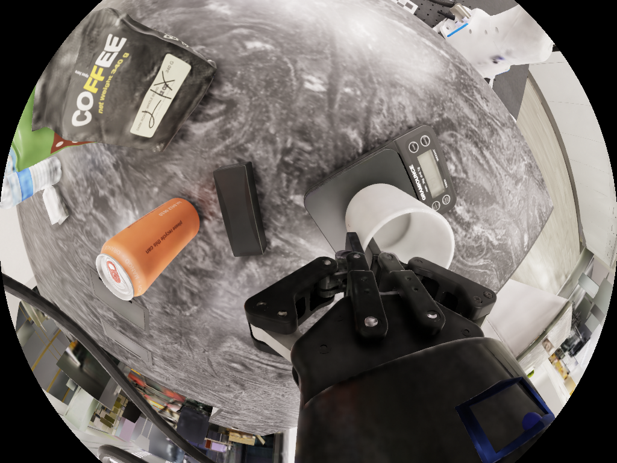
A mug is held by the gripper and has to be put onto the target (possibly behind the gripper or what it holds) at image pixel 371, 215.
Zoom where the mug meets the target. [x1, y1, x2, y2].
[230, 80, 440, 290]
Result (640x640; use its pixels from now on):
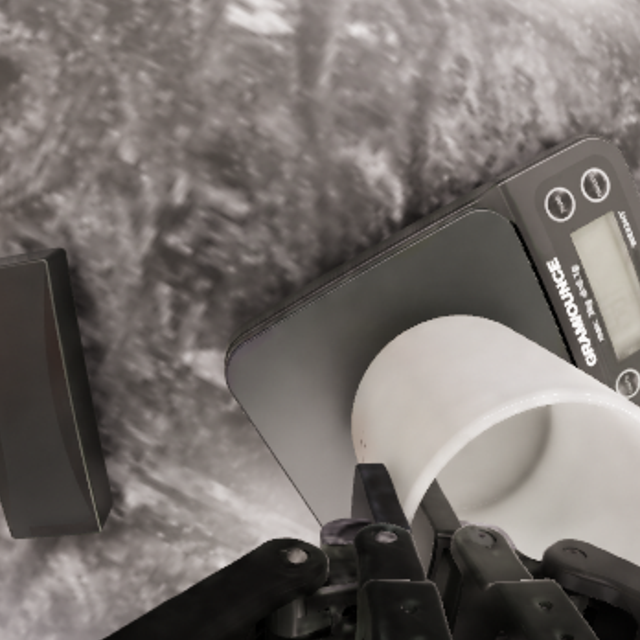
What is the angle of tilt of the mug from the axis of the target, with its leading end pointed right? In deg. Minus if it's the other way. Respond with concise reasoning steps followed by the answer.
Leading end at [454, 419]
50 mm back along its center line: [496, 473]
If it were straight, that would be at [502, 479]
The difference has a component of 7.1 px left
At about 2.93 px/mm, that's 7.1 / 2.93 = 2.4 mm
Its back end leans asin(2.4 / 50) = 3° that way, so its leading end points right
Answer: 3
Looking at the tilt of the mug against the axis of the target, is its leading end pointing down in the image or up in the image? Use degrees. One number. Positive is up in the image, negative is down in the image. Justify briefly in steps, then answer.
Leading end at [454, 419]
50 mm back along its center line: [496, 473]
If it were straight, that would be at [502, 479]
The difference has a component of 5.8 px up in the image
At about 2.97 px/mm, that's 5.8 / 2.97 = 2.0 mm
Its back end leans asin(2.0 / 50) = 2° that way, so its leading end points down in the image
Answer: -2
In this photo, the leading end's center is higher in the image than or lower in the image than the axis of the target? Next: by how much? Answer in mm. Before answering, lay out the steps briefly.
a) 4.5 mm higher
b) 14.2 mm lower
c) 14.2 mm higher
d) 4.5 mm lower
Leading end at [454, 419], target at [431, 413]
Gap along the axis ≈ 17.9 mm
Pushed straight on, it lands at [441, 402]
Its miss has a component of 10.6 px up in the image
Scale that way ≈ 2.36 px/mm
Offset = 10.6 / 2.36 = 4.5 mm
Answer: a
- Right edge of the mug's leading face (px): [549, 422]
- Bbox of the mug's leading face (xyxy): [352, 315, 550, 513]
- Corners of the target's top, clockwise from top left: [208, 363], [498, 193], [606, 458], [364, 594]
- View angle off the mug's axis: 25 degrees
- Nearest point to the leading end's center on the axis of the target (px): [443, 430]
